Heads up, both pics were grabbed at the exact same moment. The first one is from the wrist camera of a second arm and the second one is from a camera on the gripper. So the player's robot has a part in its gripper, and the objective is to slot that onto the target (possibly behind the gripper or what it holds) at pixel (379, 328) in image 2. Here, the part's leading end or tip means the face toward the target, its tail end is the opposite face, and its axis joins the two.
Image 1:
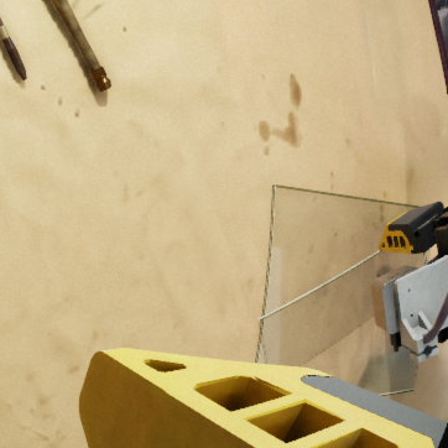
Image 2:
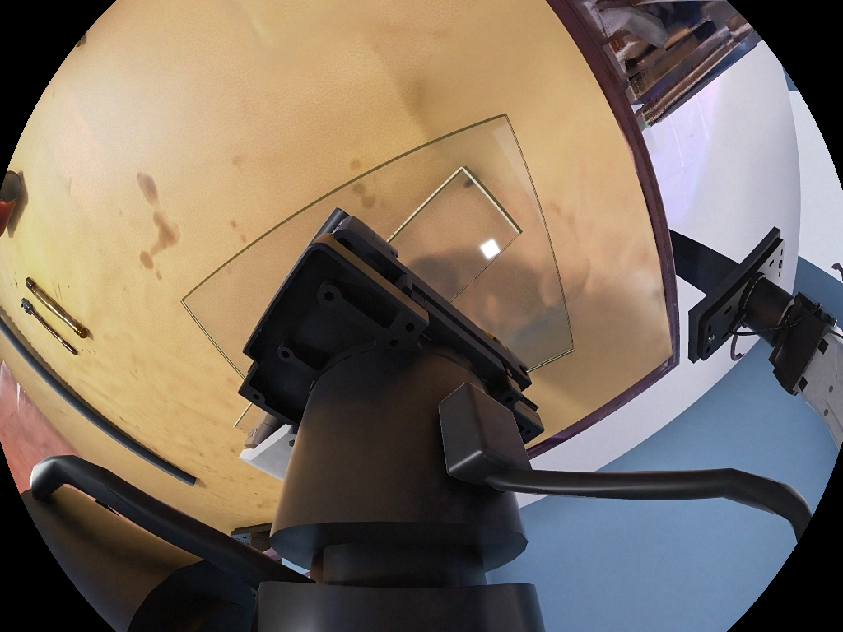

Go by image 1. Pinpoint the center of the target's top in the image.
(357, 300)
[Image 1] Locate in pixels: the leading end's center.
(357, 297)
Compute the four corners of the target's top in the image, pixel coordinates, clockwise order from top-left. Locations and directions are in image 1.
(272, 183), (431, 207), (413, 391), (246, 413)
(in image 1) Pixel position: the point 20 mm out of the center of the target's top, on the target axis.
(373, 301)
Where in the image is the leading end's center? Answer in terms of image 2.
(345, 351)
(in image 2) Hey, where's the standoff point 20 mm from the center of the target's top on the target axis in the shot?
(378, 345)
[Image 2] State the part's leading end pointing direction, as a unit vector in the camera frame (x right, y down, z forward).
[-0.09, -0.44, 0.90]
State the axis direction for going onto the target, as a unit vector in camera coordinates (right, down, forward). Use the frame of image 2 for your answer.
[-0.07, -0.49, 0.87]
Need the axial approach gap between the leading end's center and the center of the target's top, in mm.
17
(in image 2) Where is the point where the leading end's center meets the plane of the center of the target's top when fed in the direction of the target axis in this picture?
(348, 337)
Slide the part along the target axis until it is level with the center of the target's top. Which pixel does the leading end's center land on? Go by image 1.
(343, 296)
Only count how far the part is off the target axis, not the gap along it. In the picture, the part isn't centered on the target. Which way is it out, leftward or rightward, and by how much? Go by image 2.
Leftward, 20 mm
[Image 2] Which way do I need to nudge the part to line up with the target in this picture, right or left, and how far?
Right, 20 mm
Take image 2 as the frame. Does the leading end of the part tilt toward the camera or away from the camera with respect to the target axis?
away
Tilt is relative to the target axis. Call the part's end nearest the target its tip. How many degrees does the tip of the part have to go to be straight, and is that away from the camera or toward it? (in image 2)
4°, toward the camera
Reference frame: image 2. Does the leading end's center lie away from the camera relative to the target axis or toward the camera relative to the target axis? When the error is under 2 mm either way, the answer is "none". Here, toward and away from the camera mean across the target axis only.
away
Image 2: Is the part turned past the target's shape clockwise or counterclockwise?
counterclockwise
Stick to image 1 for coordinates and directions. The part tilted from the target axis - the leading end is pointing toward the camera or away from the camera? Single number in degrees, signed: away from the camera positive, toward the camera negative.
-2
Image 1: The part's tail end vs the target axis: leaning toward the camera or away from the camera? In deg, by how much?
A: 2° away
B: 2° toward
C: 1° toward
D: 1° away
A
